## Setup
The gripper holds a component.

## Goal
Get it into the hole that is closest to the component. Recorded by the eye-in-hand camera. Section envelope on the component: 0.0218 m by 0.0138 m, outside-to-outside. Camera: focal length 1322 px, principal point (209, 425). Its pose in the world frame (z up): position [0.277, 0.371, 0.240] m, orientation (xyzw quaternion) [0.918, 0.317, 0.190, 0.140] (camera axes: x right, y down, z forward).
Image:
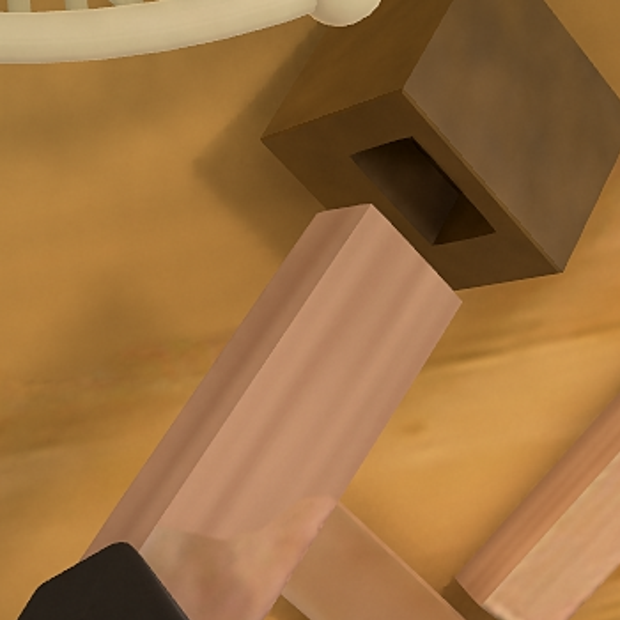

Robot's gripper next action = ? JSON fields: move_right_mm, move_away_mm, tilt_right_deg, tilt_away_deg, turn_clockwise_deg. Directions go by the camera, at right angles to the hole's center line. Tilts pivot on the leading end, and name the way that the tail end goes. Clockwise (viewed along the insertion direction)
{"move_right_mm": -0.2, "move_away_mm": 15.9, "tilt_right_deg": 4, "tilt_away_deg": -5, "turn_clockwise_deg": 1}
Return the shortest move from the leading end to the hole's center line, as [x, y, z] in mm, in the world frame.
[7.8, -7.5, -11.6]
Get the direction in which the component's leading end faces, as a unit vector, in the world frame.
[0.09, 0.91, -0.41]
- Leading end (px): (390, 255)
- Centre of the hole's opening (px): (422, 193)
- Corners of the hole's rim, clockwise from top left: (347, 155), (412, 135), (498, 232), (431, 246)
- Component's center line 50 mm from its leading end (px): (207, 535)
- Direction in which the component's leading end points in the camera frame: [0.54, -0.80, 0.28]
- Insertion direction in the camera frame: [0.46, -0.81, 0.36]
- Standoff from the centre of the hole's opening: 22.9 mm
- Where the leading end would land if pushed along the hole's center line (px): (452, 141)
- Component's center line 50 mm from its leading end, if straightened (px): (235, 542)
